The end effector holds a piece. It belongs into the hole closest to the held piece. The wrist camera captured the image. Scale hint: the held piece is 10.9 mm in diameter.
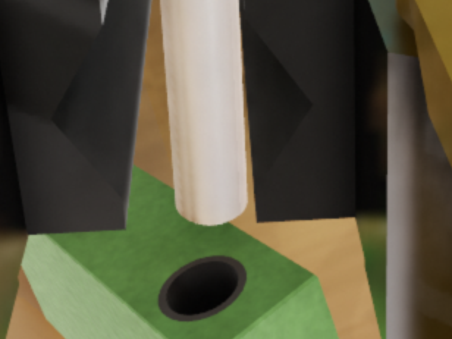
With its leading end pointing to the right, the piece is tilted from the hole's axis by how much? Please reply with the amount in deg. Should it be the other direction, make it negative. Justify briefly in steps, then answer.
Leading end at [211, 205]
30 mm back along its center line: [201, 28]
If it were straight, that would be at [147, 35]
The difference has a component of 51.5 px to the right
At about 7.02 px/mm, that's 51.5 / 7.02 = 7.3 mm
Its tail end leans asin(7.3 / 30) = 14° that way, so its leading end points to the left
So: -14
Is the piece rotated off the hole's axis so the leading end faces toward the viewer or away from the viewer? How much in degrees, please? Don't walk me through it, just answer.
5° away
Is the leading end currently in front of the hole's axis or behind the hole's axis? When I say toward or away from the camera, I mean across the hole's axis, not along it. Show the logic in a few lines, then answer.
Leading end at [211, 205], hole at [202, 287]
Gap along the axis ≈ 11.6 mm
Pushed straight in, it lands at [234, 265]
Its miss has a component of 7.4 px away from the viewer
Scale that way ≈ 3.95 px/mm
Offset = 7.4 / 3.95 = 1.9 mm
So: behind
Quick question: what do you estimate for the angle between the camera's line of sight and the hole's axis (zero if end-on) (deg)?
54
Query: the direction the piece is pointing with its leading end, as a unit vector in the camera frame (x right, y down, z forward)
[0.05, 0.93, 0.36]
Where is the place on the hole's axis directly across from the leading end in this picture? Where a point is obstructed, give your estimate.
[178, 226]
